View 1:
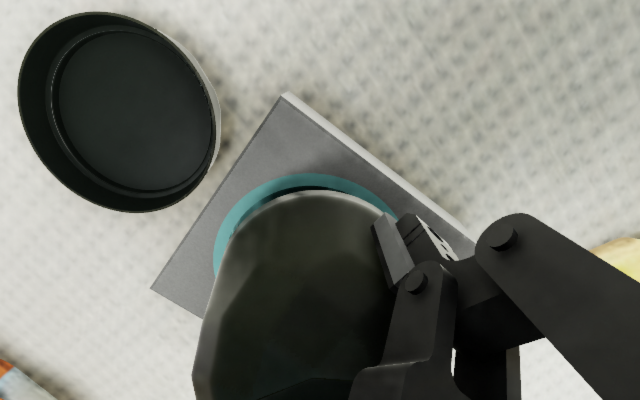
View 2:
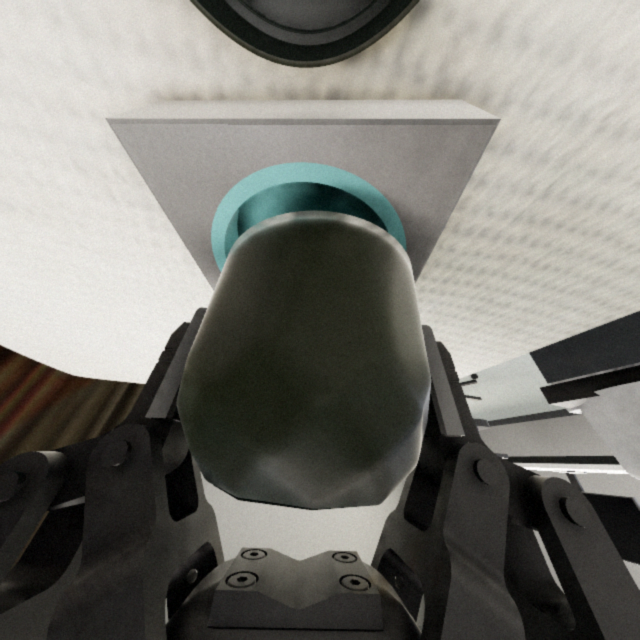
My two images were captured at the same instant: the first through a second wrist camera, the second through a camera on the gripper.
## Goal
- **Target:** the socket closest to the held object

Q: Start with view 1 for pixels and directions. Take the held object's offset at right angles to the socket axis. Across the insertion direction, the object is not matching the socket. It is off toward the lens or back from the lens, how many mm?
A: Toward the lens, 4.9 mm.

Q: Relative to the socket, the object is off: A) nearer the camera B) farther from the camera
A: A

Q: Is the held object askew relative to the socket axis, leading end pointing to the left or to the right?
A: left

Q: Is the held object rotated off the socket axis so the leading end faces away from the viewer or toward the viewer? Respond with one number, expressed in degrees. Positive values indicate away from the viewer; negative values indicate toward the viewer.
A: -4

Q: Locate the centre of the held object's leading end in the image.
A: [317, 277]

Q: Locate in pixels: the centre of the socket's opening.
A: [312, 269]

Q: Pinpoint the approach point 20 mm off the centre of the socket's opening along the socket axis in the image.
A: [309, 296]

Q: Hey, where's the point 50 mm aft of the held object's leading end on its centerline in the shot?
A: [323, 388]

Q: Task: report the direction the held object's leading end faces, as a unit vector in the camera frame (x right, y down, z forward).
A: [-0.04, -0.41, 0.91]

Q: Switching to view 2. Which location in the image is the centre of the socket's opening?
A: [309, 273]

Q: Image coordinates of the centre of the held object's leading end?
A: [318, 293]

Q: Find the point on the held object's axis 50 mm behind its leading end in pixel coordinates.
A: [307, 419]

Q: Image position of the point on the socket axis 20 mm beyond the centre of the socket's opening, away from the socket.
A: [305, 304]

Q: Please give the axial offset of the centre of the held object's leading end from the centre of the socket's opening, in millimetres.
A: 13.9 mm

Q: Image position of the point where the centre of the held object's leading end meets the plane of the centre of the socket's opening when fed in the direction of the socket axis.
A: [320, 272]

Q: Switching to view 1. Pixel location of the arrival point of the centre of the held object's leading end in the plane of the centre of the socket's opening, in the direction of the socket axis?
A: [318, 260]

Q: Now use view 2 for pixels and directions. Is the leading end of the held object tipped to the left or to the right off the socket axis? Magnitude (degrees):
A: 0°
